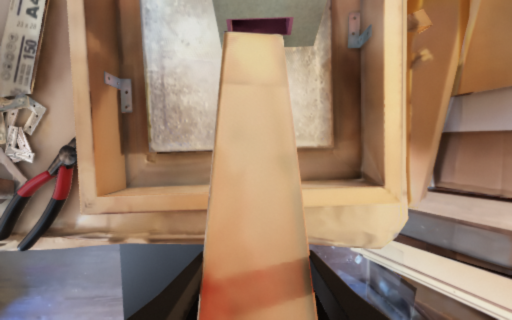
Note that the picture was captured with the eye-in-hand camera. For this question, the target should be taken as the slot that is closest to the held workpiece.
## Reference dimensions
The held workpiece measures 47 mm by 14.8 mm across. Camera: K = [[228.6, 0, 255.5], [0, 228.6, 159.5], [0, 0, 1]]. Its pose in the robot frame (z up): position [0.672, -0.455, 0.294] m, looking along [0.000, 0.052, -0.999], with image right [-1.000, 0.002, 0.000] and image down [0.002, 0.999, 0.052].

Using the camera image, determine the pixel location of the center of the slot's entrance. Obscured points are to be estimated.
x=259, y=27
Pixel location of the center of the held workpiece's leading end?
x=252, y=41
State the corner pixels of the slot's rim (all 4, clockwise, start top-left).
x=230, y=20, x=289, y=18, x=287, y=34, x=232, y=36
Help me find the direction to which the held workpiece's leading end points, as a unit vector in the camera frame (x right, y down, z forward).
[-0.03, -0.84, 0.54]
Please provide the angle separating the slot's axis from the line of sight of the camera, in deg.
42 degrees
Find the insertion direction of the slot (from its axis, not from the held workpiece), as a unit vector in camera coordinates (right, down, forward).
[-0.04, -0.95, 0.30]
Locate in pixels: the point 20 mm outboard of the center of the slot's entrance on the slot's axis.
x=260, y=46
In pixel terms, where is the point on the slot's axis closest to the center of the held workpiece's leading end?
x=260, y=39
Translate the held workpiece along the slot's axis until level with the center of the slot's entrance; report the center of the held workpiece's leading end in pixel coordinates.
x=252, y=29
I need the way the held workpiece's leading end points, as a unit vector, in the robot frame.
[0.02, -0.81, -0.58]
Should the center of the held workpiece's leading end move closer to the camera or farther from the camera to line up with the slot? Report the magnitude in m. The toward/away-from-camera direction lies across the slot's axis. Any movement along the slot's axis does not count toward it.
closer, 0.0015 m
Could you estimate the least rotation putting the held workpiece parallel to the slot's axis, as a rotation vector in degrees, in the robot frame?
[-15, -1, 0]
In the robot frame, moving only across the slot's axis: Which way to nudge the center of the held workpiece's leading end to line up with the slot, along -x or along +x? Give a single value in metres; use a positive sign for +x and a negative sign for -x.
-0.0062
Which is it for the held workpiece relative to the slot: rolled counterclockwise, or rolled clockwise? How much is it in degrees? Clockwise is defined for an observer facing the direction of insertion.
clockwise, 5 degrees
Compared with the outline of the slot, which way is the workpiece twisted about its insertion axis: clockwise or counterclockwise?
It's twisted clockwise.
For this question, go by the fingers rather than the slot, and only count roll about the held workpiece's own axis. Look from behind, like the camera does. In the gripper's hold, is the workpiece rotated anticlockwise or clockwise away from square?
It's rotated clockwise by 5 degrees.
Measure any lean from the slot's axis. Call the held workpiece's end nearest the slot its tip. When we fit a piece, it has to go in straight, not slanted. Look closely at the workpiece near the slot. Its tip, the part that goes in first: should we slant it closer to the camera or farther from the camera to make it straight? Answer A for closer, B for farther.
A
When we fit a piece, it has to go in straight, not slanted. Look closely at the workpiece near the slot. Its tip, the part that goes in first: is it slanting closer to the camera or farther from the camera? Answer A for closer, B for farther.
B
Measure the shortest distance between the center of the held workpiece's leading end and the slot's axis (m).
0.0065 m
